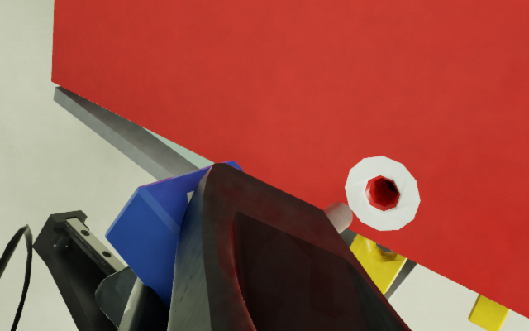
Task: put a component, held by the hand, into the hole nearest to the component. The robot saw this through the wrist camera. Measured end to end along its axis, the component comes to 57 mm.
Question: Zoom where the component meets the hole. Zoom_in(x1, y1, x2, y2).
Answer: zoom_in(320, 100, 480, 260)
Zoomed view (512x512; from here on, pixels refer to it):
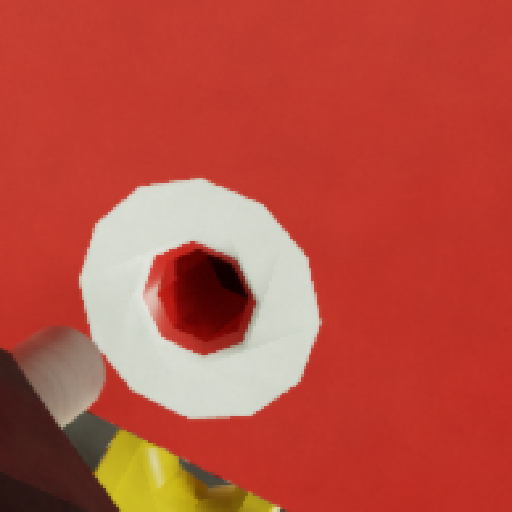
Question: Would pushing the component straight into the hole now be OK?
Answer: No. Swing the component's rear end 6° to the left and 6° toward the bottom of the picture, pivoting on its leading end. Move the component 1 mm to the left and 4 mm toward the bottom of the picture. Then guide it straight in.
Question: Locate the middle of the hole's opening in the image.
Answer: (195, 301)
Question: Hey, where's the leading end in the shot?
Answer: (86, 352)
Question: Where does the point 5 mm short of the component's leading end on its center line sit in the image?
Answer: (61, 369)
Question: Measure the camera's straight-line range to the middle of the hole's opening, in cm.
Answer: 14.4 cm
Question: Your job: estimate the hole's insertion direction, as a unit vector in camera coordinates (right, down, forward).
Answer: [0.55, -0.25, 0.80]
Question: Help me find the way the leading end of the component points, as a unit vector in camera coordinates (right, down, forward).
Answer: [0.46, -0.16, 0.87]
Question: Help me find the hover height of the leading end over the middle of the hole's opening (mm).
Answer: 25 mm
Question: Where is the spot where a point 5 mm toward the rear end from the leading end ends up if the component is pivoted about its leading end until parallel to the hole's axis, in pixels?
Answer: (54, 375)
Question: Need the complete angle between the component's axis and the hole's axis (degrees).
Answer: 9°
